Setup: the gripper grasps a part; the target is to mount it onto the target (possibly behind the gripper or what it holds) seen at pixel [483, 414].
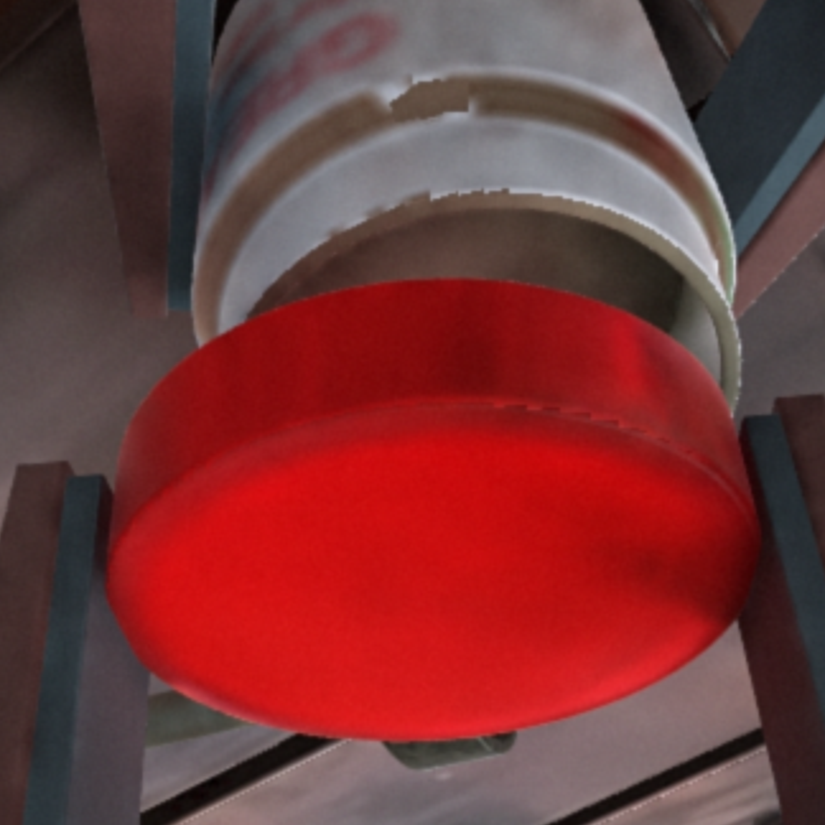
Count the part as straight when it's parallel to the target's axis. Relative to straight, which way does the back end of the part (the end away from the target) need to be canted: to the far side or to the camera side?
Camera side
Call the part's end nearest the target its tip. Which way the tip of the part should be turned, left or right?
It should be turned to the left.
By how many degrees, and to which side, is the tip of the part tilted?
2° to the right
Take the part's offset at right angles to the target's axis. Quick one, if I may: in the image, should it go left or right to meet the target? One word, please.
right
